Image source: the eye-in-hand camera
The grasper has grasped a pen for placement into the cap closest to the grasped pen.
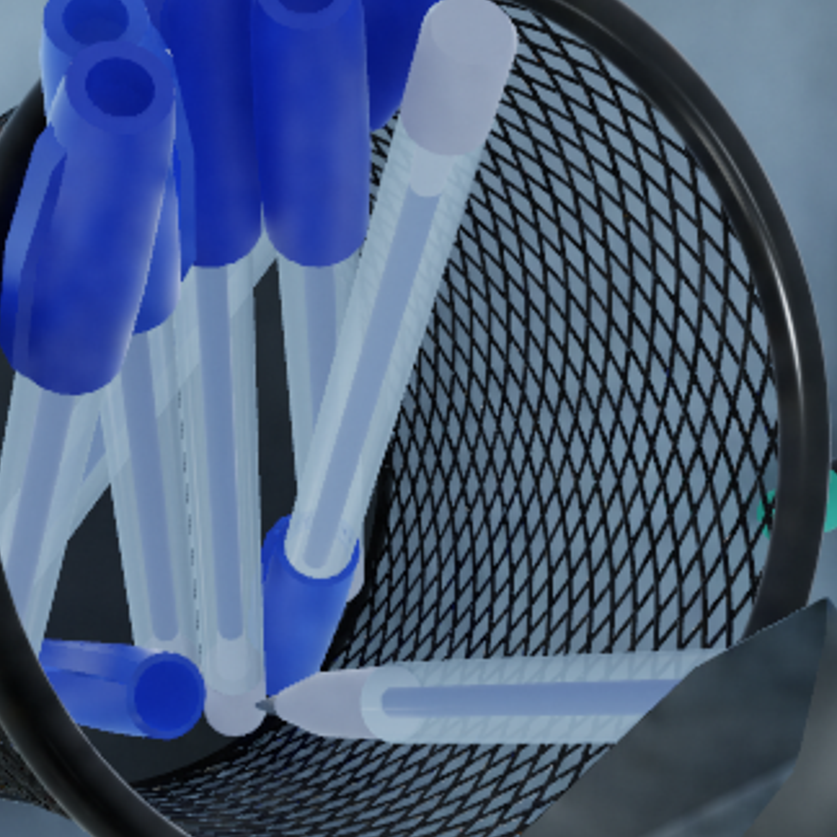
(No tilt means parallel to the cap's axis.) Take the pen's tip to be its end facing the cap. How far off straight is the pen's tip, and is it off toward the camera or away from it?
3°, toward the camera

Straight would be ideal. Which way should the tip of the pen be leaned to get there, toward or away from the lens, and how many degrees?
Away from the lens, 3°

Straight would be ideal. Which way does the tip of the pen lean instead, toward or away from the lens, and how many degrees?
Toward the lens, 3°

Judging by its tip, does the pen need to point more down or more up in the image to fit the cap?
up

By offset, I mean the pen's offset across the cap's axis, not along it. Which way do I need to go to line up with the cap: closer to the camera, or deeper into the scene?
Closer to the camera.

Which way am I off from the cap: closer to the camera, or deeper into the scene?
Deeper into the scene.
